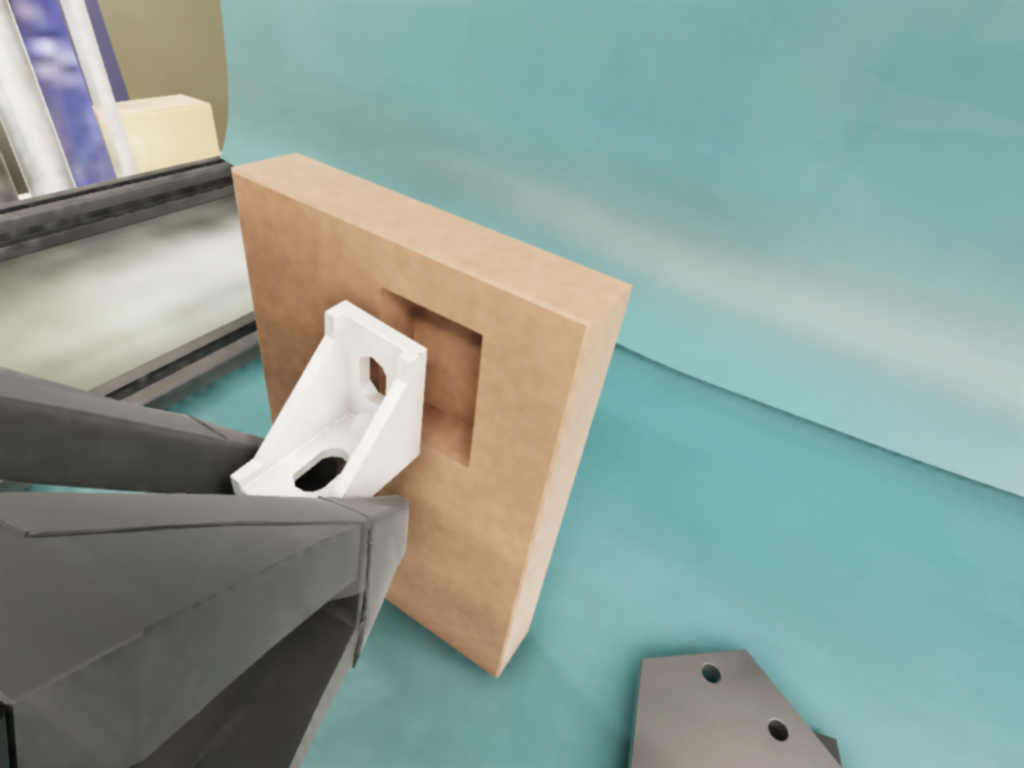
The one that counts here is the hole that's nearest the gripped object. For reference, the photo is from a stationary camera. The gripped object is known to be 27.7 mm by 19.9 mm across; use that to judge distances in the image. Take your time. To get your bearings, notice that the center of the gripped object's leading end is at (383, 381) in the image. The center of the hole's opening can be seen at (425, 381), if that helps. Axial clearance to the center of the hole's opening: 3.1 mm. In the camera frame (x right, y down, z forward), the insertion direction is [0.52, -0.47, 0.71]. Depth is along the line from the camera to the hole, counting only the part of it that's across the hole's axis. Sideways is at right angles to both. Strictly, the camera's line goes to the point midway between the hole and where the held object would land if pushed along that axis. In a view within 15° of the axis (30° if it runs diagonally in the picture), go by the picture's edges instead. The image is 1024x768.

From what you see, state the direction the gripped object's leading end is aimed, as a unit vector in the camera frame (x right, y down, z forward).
[0.53, -0.51, 0.68]
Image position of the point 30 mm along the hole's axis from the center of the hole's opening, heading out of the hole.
(296, 476)
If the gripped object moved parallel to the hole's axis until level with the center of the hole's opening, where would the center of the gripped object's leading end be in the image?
(394, 373)
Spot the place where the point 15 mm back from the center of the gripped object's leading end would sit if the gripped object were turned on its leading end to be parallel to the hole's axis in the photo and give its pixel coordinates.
(322, 422)
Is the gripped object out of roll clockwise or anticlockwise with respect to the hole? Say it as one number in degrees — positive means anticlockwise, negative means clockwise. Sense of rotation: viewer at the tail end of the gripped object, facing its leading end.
-5
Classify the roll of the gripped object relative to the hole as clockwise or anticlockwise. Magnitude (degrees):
5 degrees clockwise
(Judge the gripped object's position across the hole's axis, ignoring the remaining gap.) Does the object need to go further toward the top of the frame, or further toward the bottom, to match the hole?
Further toward the bottom
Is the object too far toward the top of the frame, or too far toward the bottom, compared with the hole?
Too far toward the top
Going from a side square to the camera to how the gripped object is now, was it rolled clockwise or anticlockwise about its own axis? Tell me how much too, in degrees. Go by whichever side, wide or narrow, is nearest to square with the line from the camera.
34 degrees anticlockwise
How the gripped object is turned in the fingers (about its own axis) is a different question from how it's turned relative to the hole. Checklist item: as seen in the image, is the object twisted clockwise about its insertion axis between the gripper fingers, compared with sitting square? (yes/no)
Yes
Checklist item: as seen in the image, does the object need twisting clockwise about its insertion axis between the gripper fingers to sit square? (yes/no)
No
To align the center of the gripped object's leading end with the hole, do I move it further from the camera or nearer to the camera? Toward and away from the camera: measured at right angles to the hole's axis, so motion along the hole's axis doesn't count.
Nearer
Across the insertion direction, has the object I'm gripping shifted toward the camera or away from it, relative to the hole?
It has shifted away from the camera.
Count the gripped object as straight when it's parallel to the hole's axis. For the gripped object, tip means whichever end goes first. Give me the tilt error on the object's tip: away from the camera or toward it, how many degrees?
Toward the camera, 3°
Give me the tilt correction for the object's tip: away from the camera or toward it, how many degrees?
Away from the camera, 3°
